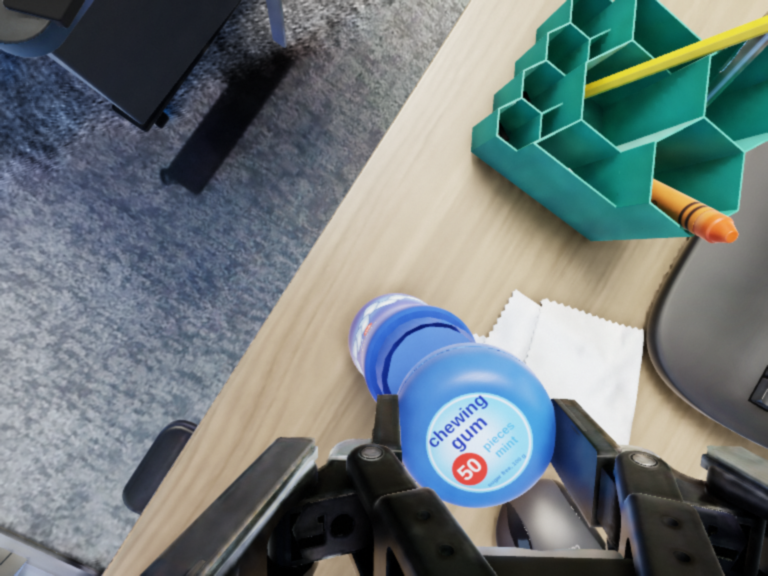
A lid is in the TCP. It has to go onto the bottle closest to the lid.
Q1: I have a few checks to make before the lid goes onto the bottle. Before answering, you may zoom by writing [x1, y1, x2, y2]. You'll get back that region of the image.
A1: [310, 306, 580, 576]
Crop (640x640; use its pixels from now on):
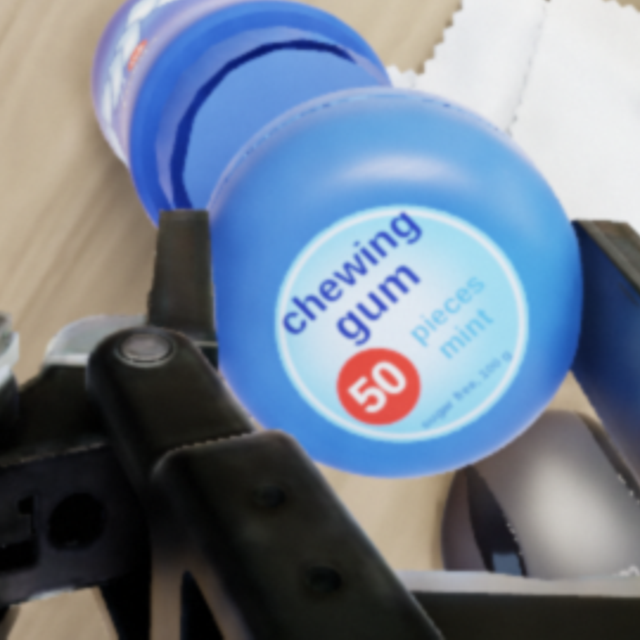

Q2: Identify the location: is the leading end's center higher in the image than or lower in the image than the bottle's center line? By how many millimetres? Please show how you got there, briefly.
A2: Leading end at [378, 260], bottle at [297, 163]
Gap along the axis ≈ 39.4 mm
Pushed straight on, it lands at [303, 188]
Its miss has a component of 25.0 px toward the bottom of the picture
Scale that way ≈ 5.33 px/mm
Offset = 25.0 / 5.33 = 4.7 mm
Answer: 4.7 mm lower

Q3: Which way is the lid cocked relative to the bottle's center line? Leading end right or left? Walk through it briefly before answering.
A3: Leading end at [378, 260]
20 mm back along its center line: [398, 324]
If it were straight, that would be at [430, 311]
The difference has a component of 30.3 px left
At about 7.17 px/mm, that's 30.3 / 7.17 = 4.2 mm
Its tail end leans asin(4.2 / 20) = 12° that way, so its leading end points right
Answer: Right

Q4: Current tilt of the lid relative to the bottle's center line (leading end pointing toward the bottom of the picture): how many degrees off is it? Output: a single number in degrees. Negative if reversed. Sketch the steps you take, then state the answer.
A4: Leading end at [378, 260]
20 mm back along its center line: [398, 324]
If it were straight, that would be at [430, 311]
The difference has a component of 12.2 px toward the bottom of the picture
At about 7.34 px/mm, that's 12.2 / 7.34 = 1.7 mm
Its tail end leans asin(1.7 / 20) = 5° that way, so its leading end points toward the top of the picture
Answer: -5

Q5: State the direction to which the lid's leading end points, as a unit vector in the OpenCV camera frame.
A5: [0.04, -0.16, 0.99]

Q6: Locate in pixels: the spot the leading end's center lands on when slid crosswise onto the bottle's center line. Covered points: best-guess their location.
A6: [370, 230]
